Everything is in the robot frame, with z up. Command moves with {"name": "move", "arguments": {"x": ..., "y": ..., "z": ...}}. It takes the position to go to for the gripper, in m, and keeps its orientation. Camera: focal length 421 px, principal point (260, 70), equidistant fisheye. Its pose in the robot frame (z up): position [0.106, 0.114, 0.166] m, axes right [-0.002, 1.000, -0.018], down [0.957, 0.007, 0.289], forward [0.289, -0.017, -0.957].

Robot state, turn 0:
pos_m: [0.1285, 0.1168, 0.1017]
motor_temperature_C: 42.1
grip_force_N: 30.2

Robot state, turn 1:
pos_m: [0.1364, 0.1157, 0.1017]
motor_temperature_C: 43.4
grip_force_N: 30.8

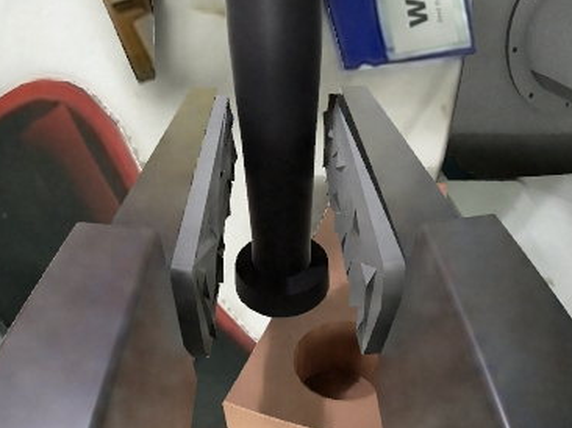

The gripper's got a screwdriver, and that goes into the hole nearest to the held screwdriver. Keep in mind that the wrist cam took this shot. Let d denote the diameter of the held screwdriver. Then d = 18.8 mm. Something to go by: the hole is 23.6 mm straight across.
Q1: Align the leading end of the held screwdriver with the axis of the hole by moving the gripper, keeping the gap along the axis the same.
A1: {"name": "move", "arguments": {"x": 0.1360, "y": 0.1300, "z": 0.1061}}
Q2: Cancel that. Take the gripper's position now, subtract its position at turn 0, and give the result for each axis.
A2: [0.0079, -0.0011, 0.0000]
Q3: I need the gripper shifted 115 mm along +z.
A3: {"name": "move", "arguments": {"x": 0.1364, "y": 0.1157, "z": 0.2167}}
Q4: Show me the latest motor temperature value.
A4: 43.4 C
